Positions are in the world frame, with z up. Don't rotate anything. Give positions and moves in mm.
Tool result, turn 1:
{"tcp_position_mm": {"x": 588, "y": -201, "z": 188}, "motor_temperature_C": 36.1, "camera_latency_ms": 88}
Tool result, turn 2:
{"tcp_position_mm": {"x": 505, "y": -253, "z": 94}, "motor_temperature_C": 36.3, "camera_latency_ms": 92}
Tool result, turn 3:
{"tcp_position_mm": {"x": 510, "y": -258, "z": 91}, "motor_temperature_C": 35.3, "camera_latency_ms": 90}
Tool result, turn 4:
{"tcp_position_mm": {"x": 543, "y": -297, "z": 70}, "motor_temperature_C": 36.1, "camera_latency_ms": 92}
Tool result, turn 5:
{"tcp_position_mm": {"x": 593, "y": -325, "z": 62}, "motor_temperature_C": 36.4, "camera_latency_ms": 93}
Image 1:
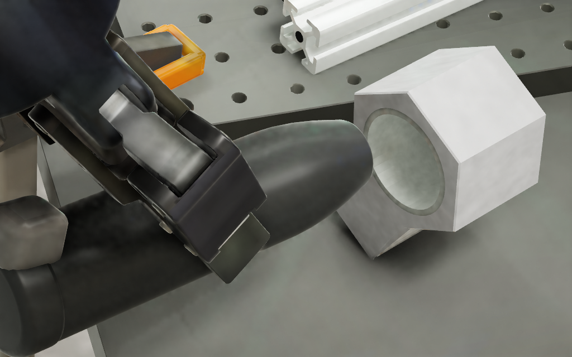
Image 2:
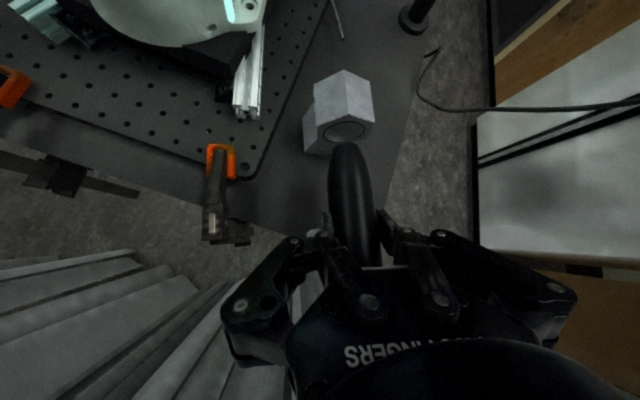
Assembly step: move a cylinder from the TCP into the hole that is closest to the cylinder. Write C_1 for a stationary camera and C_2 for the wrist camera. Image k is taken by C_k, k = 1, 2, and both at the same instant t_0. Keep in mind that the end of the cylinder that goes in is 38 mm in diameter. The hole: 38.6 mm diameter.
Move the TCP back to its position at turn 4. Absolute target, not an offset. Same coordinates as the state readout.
{"x": 543, "y": -297, "z": 70}
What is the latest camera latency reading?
93 ms
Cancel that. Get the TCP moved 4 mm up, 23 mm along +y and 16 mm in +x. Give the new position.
{"x": 609, "y": -302, "z": 66}
